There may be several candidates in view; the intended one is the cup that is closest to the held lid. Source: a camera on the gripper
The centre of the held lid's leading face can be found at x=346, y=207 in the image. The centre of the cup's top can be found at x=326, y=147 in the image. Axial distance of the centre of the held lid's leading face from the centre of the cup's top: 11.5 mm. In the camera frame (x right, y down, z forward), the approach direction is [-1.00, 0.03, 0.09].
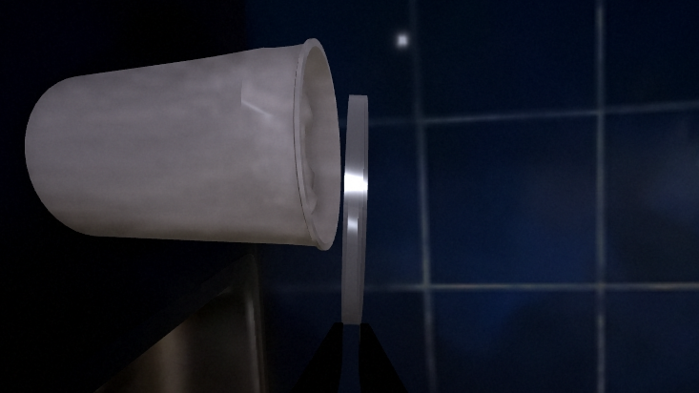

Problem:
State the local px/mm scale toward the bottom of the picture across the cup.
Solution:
1.8
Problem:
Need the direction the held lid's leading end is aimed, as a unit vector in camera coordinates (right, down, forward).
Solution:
[-1.00, -0.03, -0.01]
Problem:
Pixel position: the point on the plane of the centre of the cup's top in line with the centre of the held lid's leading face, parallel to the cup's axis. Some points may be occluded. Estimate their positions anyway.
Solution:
x=325, y=207
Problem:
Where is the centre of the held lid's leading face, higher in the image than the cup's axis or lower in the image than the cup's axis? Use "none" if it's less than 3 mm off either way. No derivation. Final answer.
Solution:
Lower
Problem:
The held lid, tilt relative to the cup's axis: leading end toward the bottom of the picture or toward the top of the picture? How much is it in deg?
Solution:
4° up
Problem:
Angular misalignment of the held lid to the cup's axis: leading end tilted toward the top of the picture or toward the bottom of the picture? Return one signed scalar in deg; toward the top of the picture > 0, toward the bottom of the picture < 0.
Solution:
4
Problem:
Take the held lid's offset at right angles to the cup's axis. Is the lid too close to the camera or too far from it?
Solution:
Too close
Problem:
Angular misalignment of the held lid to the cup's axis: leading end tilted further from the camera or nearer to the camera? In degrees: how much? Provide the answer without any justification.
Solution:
6° nearer
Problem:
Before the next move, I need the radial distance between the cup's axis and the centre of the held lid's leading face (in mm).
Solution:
33.9
